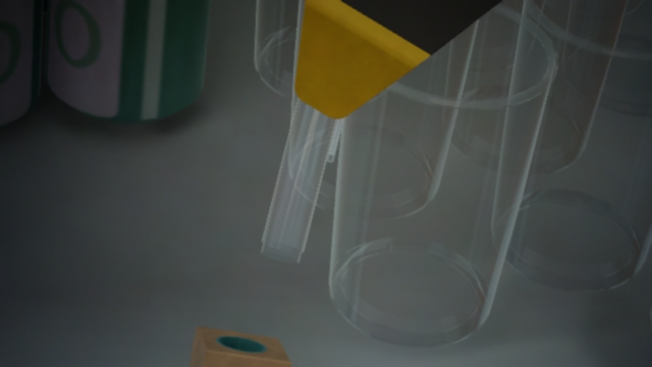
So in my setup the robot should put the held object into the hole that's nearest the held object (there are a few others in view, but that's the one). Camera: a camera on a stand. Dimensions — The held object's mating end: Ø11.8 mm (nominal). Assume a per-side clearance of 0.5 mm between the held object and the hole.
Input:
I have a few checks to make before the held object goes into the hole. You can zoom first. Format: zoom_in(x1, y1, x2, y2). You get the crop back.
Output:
zoom_in(140, 57, 450, 367)
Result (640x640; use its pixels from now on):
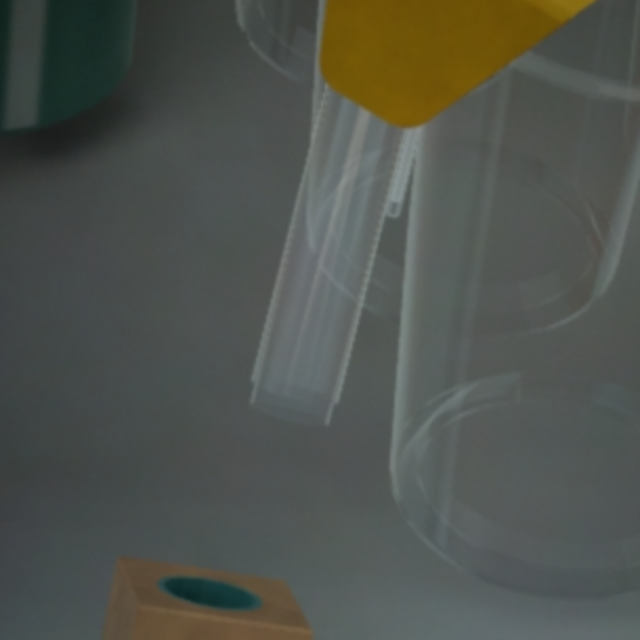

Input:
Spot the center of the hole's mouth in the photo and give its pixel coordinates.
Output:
(209, 593)

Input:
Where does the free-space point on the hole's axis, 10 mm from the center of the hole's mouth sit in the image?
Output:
(224, 521)

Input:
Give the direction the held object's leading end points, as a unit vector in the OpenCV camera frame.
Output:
[-0.24, 0.96, 0.12]

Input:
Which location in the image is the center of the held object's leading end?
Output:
(289, 414)

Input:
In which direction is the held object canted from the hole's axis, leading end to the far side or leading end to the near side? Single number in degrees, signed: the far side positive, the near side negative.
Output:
-3

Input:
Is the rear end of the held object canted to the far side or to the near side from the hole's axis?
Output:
Far side

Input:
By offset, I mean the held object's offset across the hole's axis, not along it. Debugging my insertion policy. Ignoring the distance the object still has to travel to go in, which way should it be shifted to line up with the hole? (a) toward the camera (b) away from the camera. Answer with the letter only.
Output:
b

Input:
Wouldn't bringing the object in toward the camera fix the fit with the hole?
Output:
No

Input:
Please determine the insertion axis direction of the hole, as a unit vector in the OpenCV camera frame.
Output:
[-0.20, 0.96, 0.18]

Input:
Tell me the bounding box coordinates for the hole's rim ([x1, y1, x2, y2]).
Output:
[163, 578, 256, 608]

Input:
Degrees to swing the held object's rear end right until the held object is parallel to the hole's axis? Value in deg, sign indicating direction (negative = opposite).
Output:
-3

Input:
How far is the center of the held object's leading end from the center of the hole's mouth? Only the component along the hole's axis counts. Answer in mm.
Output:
26.6 mm

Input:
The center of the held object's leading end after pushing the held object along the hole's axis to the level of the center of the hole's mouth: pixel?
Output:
(250, 606)
